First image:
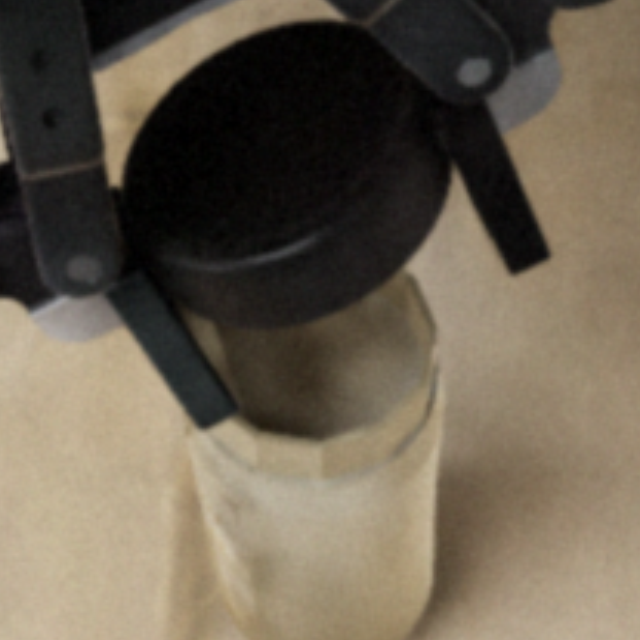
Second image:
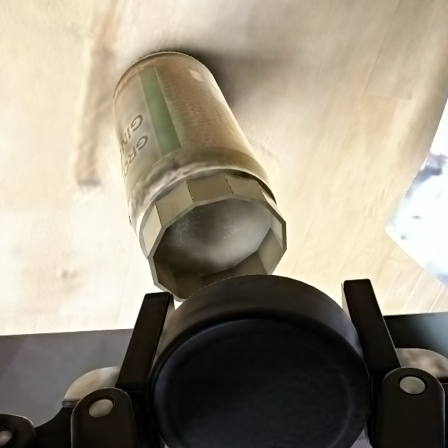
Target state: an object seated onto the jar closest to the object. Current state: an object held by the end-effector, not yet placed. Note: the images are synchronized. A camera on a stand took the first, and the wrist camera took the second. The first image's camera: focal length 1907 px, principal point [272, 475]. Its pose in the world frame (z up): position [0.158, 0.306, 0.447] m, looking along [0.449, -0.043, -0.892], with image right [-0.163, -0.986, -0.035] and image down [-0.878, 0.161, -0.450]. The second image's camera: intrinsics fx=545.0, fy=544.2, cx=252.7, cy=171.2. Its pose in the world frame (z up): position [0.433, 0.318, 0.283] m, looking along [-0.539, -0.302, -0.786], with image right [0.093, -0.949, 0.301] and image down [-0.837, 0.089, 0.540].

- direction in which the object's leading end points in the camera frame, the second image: [0.01, -0.35, 0.94]
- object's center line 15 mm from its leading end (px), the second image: [259, 406]
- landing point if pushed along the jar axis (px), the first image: [308, 336]
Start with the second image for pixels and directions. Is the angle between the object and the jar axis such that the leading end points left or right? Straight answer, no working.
right
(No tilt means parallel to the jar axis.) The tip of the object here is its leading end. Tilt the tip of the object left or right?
Left
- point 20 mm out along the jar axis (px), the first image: [309, 274]
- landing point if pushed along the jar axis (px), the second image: [218, 252]
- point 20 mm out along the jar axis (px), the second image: [239, 302]
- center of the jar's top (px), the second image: [220, 253]
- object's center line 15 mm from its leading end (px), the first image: [265, 137]
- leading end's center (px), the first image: [303, 204]
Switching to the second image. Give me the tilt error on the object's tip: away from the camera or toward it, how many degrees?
Away from the camera, 18°
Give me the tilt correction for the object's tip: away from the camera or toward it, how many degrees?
Toward the camera, 18°
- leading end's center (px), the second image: [259, 359]
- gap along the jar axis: 39.1 mm
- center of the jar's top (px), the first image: [311, 338]
